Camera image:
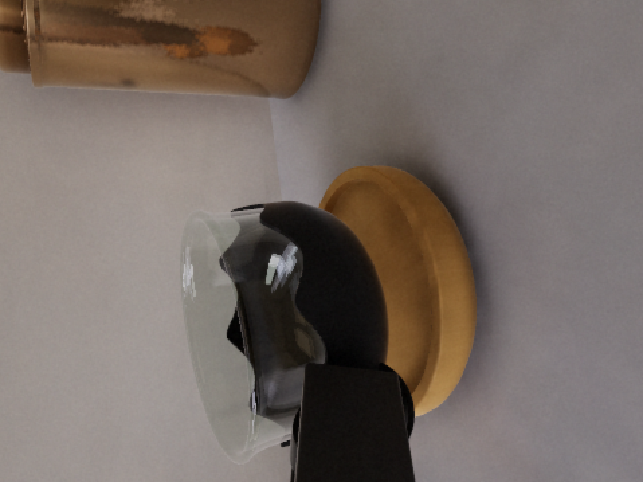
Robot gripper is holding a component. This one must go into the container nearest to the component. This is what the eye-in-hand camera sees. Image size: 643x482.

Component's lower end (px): [345, 302]
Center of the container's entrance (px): [361, 290]
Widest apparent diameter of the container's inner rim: 230 px
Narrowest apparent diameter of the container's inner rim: 112 px
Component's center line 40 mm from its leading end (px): [233, 327]
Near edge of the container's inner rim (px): [428, 280]
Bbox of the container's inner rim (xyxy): [313, 179, 430, 408]
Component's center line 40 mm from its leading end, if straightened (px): [232, 318]
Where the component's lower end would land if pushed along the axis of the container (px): [375, 297]

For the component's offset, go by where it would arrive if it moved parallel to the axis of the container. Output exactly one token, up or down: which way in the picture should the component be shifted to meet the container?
up

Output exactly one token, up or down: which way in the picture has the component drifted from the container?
down

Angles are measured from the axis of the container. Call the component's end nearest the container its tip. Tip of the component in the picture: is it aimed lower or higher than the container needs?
higher

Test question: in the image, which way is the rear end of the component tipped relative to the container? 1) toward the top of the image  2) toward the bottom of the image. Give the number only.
2

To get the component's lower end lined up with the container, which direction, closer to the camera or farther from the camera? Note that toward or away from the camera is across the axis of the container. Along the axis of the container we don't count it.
Farther

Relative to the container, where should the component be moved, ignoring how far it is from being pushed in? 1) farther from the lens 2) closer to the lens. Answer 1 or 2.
1
